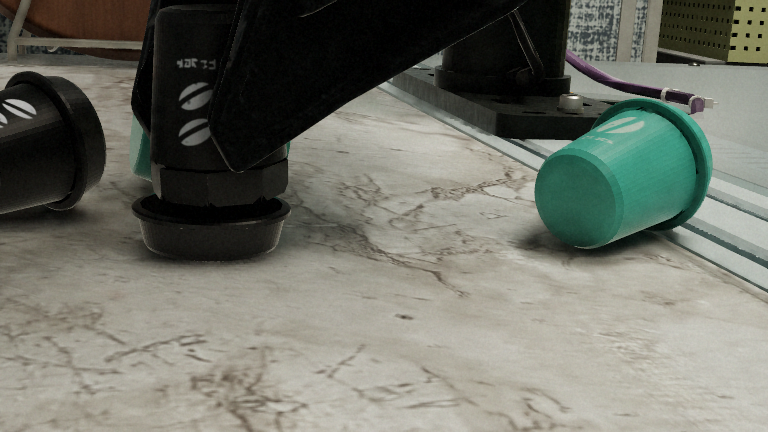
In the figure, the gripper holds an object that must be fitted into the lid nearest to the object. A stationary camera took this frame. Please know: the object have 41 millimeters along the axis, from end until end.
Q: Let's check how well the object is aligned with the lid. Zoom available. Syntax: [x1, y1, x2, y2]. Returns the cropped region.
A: [130, 0, 480, 350]
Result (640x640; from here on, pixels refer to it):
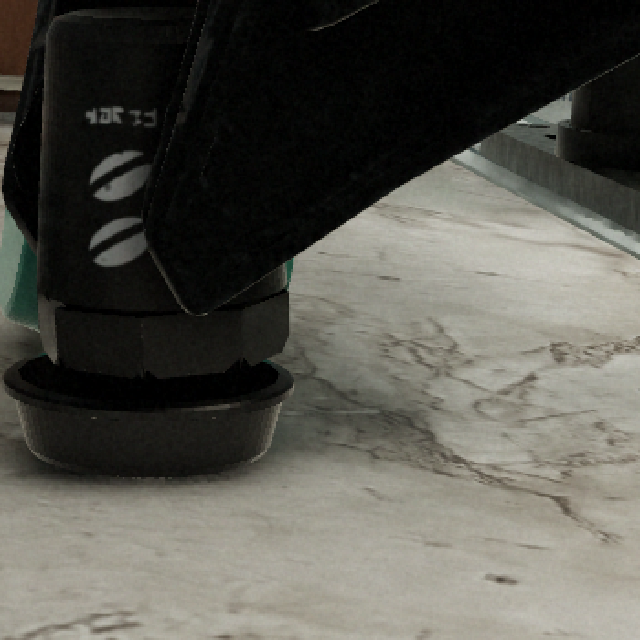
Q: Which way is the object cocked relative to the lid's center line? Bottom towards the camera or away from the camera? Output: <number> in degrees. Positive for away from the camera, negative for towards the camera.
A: 2
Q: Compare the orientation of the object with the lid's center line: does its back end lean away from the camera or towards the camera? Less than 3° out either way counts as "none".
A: none
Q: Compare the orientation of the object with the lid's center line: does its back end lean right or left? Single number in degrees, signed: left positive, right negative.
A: 3
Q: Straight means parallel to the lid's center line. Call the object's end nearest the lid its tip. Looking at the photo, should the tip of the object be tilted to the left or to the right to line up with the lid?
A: To the left.
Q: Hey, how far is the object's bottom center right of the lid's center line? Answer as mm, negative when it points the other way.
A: 2
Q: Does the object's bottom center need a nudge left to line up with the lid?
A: yes
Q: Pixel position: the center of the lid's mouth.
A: (150, 372)
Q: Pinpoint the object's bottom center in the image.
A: (164, 346)
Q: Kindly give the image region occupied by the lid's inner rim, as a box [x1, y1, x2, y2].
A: [18, 345, 277, 403]
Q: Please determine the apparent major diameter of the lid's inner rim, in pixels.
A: 259 px
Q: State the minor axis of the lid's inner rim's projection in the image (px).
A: 58 px
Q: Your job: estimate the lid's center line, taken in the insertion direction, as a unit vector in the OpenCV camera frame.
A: [-0.05, 0.97, 0.23]
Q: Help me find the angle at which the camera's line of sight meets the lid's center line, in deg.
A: 77°
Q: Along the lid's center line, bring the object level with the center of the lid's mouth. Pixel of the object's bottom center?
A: (164, 376)
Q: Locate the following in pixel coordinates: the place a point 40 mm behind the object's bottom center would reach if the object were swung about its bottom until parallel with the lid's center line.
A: (168, 21)
